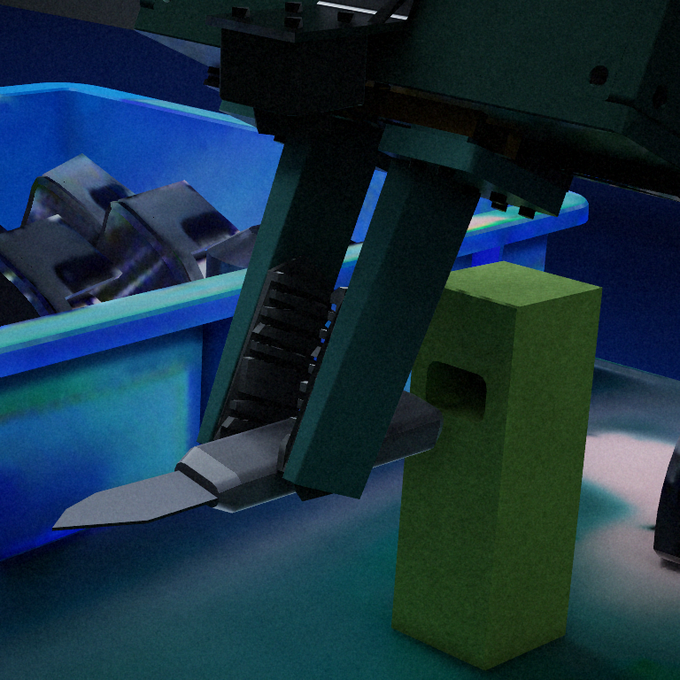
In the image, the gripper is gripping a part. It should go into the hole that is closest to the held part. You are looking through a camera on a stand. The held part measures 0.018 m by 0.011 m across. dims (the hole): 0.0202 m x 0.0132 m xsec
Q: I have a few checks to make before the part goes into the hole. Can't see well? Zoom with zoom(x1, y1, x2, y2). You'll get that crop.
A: zoom(220, 190, 590, 560)
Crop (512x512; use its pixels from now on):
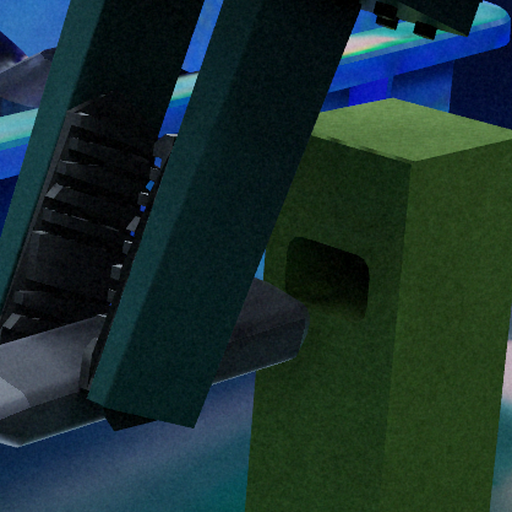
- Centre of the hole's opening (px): (326, 279)
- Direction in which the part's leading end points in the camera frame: [0.69, -0.17, 0.70]
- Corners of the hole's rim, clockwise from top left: (288, 232), (371, 259), (365, 327), (283, 299)
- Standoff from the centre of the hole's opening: 16.5 mm
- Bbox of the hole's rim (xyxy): [283, 232, 371, 327]

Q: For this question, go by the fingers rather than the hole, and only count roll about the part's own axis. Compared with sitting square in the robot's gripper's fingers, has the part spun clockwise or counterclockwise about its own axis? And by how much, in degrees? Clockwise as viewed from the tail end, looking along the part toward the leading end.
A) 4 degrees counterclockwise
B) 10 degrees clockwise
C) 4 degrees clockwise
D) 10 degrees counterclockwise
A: B

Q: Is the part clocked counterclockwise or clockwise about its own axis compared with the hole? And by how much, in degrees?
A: Clockwise, 11 degrees
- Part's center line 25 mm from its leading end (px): (185, 340)
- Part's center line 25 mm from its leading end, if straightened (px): (185, 338)

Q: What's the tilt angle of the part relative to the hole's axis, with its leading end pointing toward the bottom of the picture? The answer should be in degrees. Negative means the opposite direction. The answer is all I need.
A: -1

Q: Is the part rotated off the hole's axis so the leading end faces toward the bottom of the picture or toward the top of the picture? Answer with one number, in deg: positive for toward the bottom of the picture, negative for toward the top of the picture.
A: -1
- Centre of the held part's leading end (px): (280, 311)

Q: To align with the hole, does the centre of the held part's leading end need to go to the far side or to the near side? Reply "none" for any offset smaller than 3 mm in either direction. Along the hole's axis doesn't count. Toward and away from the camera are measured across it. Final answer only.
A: none
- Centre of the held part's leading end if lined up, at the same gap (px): (267, 295)
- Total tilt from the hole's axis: 1 degree
